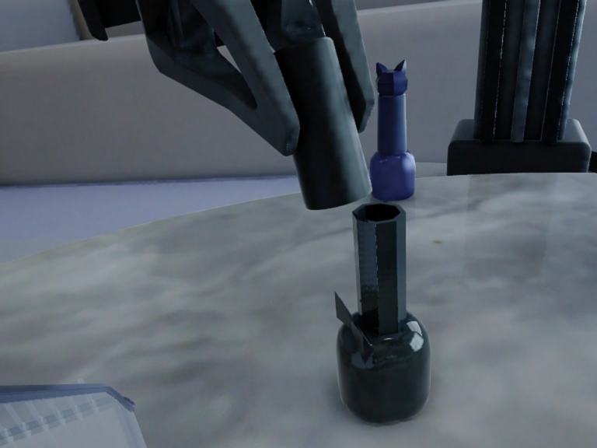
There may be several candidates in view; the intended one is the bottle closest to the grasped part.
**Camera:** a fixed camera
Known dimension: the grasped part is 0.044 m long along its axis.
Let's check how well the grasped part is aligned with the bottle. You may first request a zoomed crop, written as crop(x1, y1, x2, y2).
crop(170, 60, 460, 350)
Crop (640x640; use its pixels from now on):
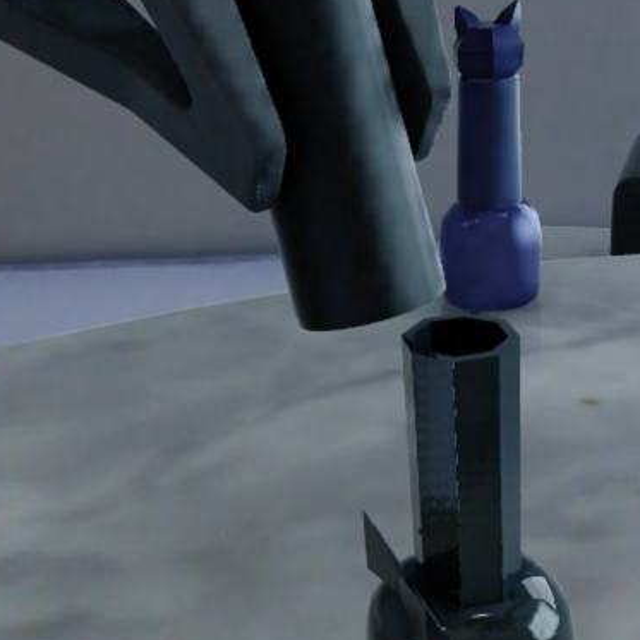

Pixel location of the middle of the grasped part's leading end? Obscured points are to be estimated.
[371, 305]

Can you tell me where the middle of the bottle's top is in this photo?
[459, 335]

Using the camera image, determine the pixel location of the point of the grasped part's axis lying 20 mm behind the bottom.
[334, 161]

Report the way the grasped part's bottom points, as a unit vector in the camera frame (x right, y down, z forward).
[0.27, 0.93, 0.25]

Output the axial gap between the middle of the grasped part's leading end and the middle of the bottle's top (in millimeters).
5.1

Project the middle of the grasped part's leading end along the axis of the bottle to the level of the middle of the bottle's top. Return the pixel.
[373, 339]

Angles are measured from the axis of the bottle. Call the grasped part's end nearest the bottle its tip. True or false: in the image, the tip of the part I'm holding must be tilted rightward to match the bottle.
False

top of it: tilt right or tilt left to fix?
right

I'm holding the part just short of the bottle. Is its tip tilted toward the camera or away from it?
Toward the camera.

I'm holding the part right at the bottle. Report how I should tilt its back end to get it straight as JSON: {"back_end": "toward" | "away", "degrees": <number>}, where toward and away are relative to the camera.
{"back_end": "toward", "degrees": 10}
